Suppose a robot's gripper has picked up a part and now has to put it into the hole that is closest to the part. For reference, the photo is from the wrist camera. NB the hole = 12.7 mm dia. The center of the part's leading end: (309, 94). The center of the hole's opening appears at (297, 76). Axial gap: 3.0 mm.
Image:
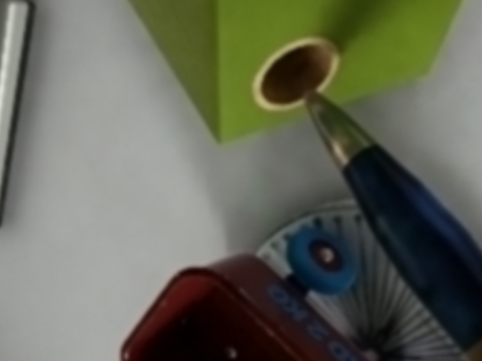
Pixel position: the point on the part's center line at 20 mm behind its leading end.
(382, 186)
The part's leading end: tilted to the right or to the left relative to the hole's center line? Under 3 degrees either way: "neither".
neither
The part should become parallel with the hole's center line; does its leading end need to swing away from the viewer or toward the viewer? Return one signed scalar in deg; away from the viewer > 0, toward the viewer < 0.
0
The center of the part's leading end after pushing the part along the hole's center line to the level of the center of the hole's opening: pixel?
(300, 81)
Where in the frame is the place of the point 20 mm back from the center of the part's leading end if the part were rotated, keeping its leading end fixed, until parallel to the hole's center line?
(379, 189)
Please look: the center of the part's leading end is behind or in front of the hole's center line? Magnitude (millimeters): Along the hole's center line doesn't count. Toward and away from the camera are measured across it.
behind, 1.6 mm
